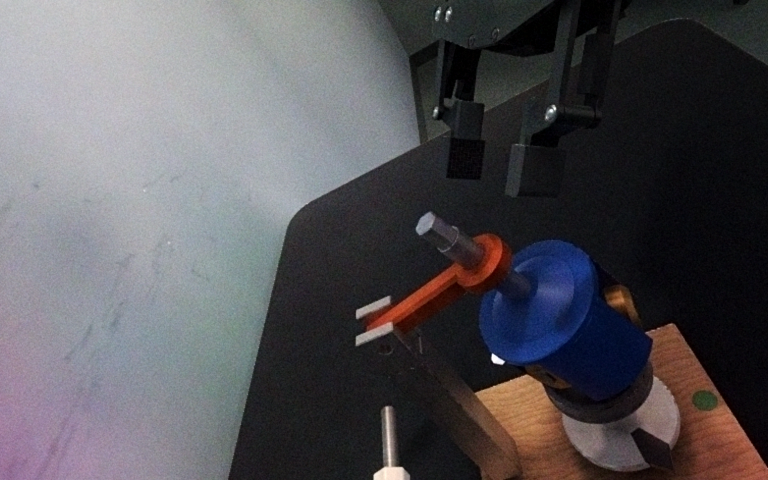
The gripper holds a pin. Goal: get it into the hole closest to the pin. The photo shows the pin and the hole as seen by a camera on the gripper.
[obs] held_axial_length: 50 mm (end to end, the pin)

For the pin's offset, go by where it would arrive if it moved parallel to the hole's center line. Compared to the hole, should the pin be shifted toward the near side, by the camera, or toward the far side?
Toward the near side, 7 mm.
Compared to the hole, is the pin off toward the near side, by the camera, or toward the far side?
Toward the far side, 7 mm.
